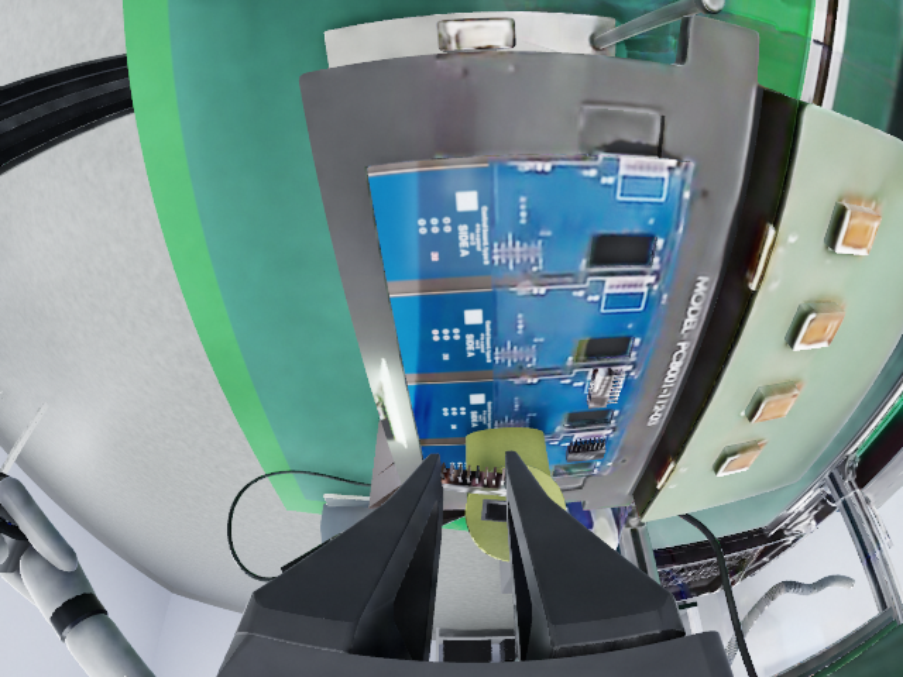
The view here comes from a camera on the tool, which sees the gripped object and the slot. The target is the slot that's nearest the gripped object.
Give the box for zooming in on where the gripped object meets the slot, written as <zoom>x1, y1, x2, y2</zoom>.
<zoom>350, 390, 590, 630</zoom>
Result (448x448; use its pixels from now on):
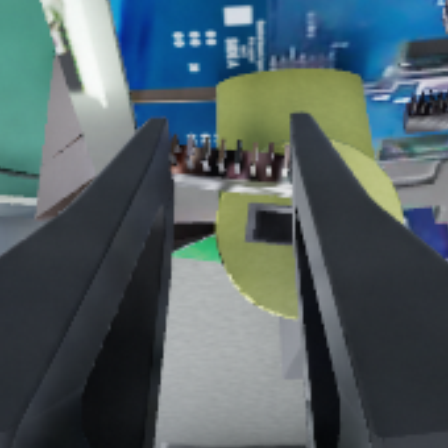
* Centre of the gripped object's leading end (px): (232, 178)
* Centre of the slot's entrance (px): (310, 227)
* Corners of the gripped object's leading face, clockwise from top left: (176, 158), (293, 169), (291, 197), (171, 185)
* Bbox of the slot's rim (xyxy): [253, 205, 367, 248]
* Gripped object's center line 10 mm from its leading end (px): (230, 161)
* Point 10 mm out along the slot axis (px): (315, 221)
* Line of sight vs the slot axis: 8 deg
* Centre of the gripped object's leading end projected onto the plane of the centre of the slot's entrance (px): (234, 199)

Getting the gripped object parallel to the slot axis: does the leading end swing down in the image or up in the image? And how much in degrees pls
Up, 6 deg

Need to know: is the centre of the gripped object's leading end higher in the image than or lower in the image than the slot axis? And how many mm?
Higher, 6.4 mm

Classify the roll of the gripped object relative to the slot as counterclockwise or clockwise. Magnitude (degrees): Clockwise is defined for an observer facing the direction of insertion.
0 deg

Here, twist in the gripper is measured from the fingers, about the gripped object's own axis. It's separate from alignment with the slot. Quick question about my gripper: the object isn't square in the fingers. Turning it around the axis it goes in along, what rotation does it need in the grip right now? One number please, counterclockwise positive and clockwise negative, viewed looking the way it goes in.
7°

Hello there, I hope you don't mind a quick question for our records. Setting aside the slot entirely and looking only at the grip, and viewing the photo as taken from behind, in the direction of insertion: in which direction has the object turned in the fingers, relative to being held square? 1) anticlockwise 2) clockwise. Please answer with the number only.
2

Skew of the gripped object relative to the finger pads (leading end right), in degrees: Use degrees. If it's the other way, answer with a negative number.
-1
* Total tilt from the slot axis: 6 deg
